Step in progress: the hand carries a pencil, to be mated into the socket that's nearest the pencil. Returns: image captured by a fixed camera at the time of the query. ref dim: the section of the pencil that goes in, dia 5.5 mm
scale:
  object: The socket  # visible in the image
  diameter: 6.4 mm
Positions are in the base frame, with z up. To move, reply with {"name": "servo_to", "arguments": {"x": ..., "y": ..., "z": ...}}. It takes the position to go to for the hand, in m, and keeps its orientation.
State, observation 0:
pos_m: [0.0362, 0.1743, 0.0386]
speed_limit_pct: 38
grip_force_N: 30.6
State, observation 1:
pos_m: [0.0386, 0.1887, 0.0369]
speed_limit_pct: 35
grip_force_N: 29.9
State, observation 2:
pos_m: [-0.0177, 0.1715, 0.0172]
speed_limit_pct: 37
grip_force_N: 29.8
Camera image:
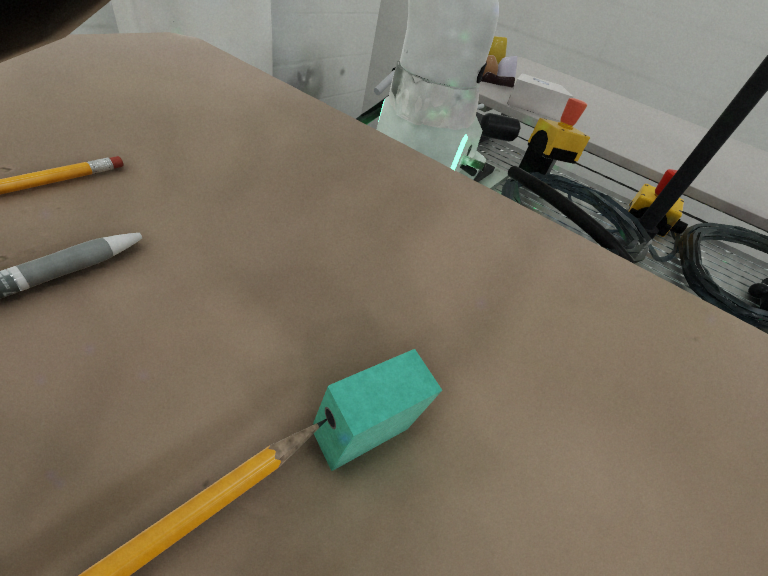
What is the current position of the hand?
[-0.0177, 0.1715, 0.0172]
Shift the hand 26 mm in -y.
{"name": "servo_to", "arguments": {"x": -0.0177, "y": 0.1455, "z": 0.0172}}
